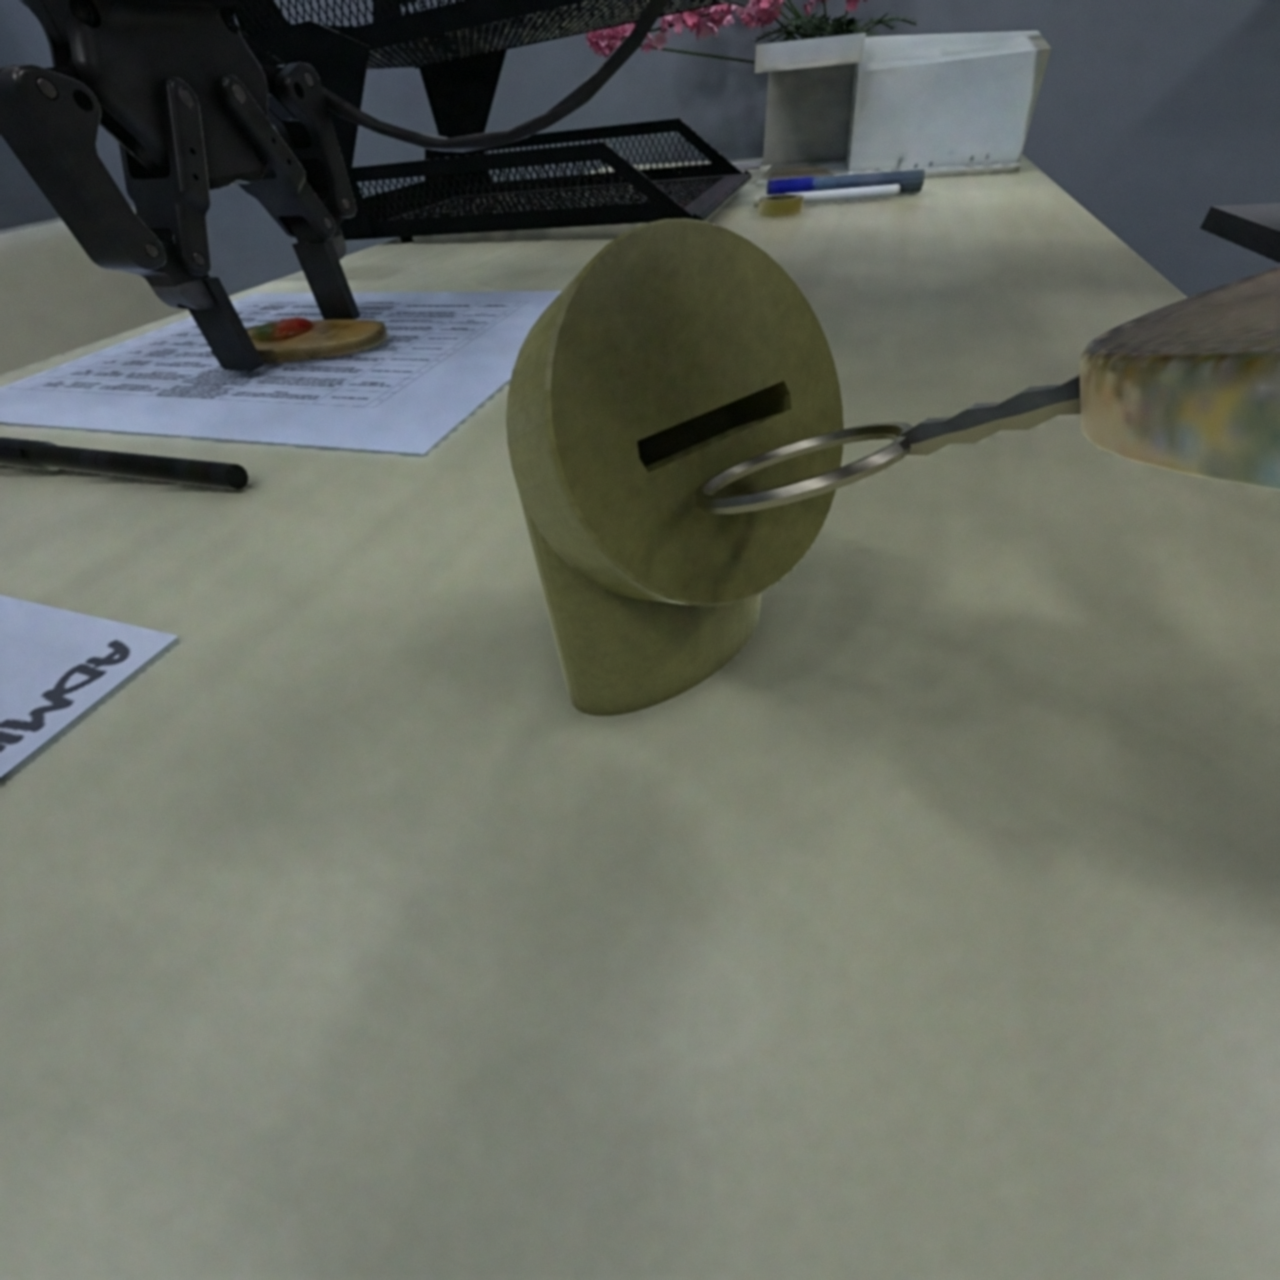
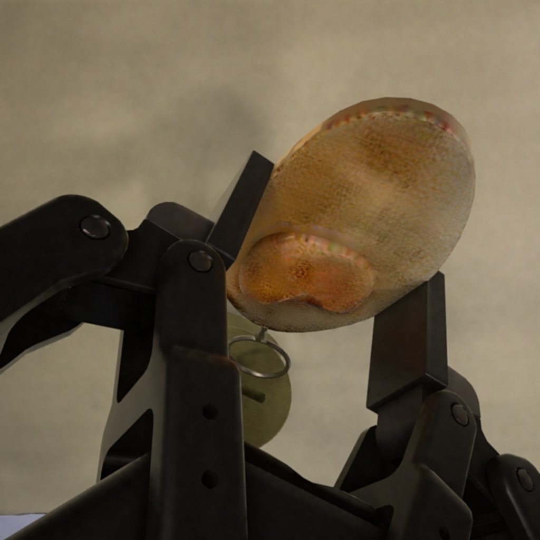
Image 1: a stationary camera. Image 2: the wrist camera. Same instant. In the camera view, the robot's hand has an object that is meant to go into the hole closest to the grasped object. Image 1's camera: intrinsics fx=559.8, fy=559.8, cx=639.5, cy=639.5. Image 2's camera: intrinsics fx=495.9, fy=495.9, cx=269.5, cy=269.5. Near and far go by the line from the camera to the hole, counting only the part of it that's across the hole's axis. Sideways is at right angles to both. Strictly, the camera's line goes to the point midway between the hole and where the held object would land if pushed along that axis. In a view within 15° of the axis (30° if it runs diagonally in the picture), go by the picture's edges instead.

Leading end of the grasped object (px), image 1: (729, 473)
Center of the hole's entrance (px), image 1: (720, 423)
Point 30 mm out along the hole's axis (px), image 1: (921, 355)
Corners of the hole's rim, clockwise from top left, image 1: (633, 442), (786, 379), (794, 408), (645, 474)
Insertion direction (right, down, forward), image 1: [-0.50, -0.12, 0.86]
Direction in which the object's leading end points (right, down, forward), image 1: [-0.49, -0.19, 0.85]
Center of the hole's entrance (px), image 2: (232, 384)
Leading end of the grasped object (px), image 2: (244, 371)
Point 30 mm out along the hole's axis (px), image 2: (260, 355)
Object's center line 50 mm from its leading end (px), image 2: (303, 310)
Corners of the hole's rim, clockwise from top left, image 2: (201, 364), (266, 394), (263, 404), (197, 373)
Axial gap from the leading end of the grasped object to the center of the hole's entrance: 1.6 mm
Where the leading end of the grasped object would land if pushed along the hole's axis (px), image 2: (243, 372)
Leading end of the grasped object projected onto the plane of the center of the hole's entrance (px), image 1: (722, 474)
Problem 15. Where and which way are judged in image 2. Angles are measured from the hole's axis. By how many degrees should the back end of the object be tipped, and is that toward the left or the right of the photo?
3°, toward the left.
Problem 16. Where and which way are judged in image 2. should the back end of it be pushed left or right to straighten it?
left
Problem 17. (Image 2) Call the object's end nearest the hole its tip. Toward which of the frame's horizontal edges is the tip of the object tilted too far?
Toward the bottom edge
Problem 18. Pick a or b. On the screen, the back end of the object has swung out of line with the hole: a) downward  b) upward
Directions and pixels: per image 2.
b
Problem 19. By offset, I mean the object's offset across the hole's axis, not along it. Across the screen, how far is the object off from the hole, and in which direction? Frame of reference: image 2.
4.1 mm to the right
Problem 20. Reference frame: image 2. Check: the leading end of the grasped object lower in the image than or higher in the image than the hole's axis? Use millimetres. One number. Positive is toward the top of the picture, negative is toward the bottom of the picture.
5.5
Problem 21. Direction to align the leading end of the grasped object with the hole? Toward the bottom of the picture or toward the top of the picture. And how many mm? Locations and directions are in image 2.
Down, 5.5 mm
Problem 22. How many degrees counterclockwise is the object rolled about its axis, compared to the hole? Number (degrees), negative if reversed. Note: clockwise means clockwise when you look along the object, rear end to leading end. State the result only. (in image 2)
0
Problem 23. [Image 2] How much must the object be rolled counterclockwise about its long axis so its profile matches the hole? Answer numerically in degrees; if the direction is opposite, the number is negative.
0
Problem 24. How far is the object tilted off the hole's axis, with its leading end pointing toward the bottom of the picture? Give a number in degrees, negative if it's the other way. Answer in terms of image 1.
-4
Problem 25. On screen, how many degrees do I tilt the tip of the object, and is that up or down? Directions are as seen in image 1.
4°, down
